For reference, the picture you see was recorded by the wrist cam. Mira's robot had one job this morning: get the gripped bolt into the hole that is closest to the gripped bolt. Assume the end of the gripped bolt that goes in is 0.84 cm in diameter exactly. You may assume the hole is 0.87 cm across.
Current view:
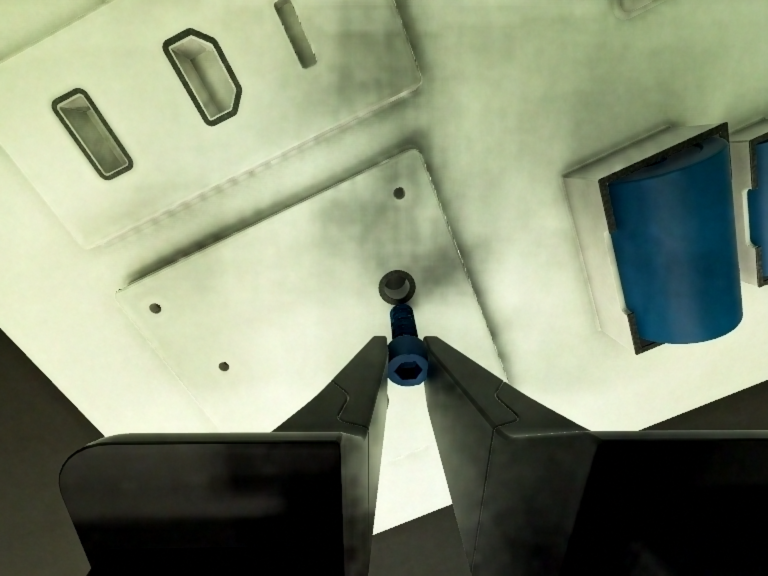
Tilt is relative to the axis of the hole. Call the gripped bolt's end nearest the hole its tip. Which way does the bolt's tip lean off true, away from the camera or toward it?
Toward

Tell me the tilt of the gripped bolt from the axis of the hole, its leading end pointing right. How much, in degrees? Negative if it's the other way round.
6

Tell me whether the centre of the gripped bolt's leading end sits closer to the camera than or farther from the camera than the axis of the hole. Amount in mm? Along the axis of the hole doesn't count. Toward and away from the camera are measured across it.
Farther, 8.6 mm

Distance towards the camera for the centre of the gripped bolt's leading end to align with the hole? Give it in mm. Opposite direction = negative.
8.6
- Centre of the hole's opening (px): x=397, y=287
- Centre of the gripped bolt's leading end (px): x=401, y=312
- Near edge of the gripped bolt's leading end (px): x=398, y=303
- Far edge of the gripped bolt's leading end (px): x=404, y=322
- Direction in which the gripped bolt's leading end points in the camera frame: [-0.02, -0.50, 0.87]
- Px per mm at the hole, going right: 2.9
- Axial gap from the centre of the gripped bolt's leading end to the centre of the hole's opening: 2.1 mm
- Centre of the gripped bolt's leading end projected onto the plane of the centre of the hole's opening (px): x=400, y=310
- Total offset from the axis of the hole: 8.7 mm
